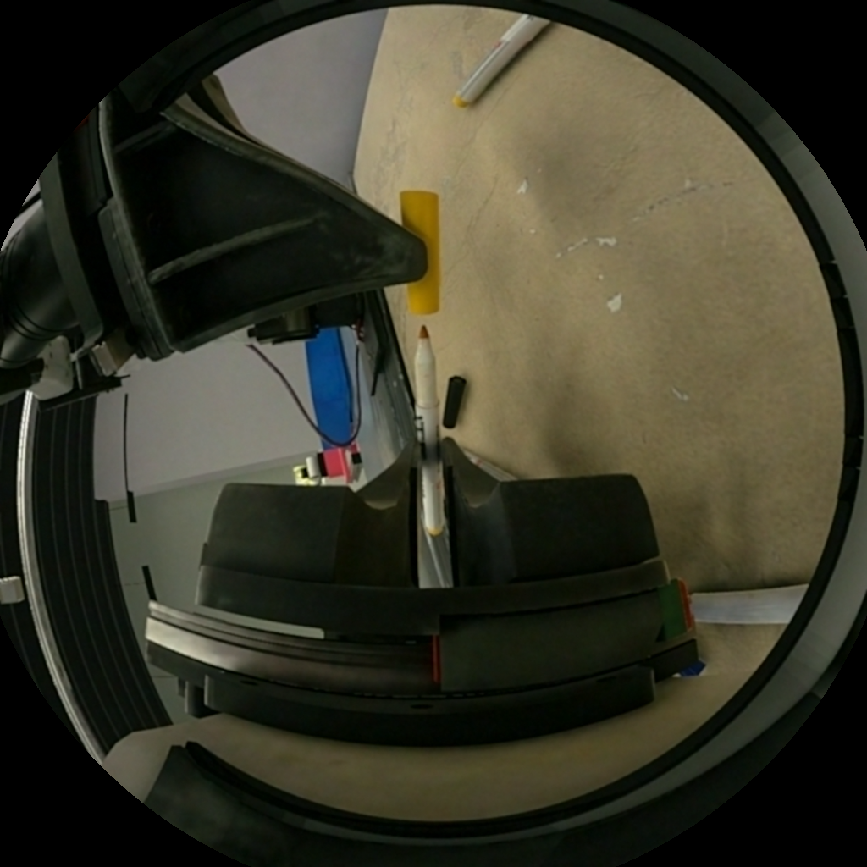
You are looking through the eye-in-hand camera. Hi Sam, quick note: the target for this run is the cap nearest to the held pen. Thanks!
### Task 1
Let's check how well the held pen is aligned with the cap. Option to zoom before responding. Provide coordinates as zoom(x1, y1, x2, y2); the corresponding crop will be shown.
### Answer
zoom(360, 300, 460, 400)
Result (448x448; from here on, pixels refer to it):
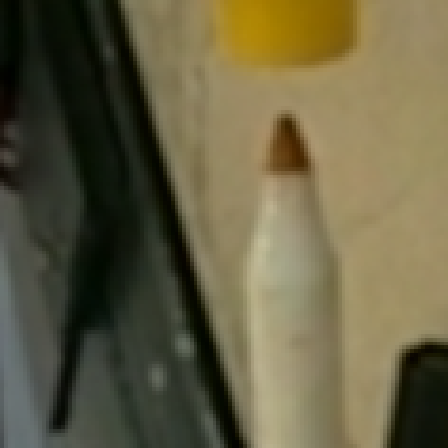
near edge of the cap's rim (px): (291, 66)
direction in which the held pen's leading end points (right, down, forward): [-0.03, -0.73, -0.68]
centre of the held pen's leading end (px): (286, 113)
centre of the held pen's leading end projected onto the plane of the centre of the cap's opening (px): (283, 55)

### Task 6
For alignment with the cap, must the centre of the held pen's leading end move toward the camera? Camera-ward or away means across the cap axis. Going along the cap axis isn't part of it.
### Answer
no
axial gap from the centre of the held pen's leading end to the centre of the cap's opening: 4.9 mm
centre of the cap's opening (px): (290, 44)
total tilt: 1 deg
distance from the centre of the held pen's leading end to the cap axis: 2.4 mm
